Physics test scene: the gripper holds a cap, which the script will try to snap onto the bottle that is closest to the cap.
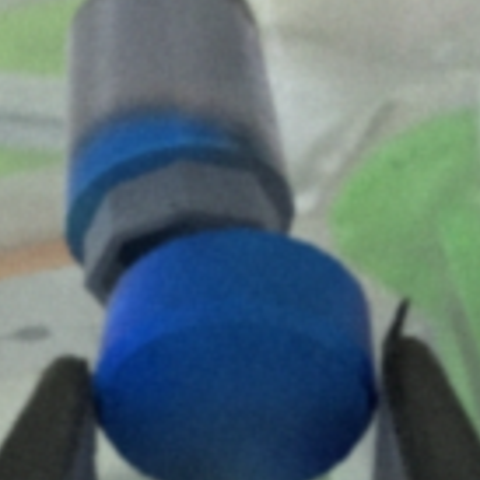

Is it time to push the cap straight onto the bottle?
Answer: No. Tilt the cap's back end 8 degrees to the right and 8 degrees further from the camera, pivoting on its leading end. Shift the cap 4.5 mm to the left and 1.5 mm further from the camera. Then push it straight on.
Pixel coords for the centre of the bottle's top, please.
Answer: [187, 276]
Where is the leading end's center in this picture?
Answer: [238, 328]
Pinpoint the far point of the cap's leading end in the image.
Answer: [245, 415]
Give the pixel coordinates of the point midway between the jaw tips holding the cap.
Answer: [239, 386]
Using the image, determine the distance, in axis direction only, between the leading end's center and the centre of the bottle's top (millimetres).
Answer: 8.1
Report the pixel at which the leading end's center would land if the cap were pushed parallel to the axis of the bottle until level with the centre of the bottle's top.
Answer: [229, 260]
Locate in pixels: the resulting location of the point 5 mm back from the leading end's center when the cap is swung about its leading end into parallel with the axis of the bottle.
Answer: [245, 374]
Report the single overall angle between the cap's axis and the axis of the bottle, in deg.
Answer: 12
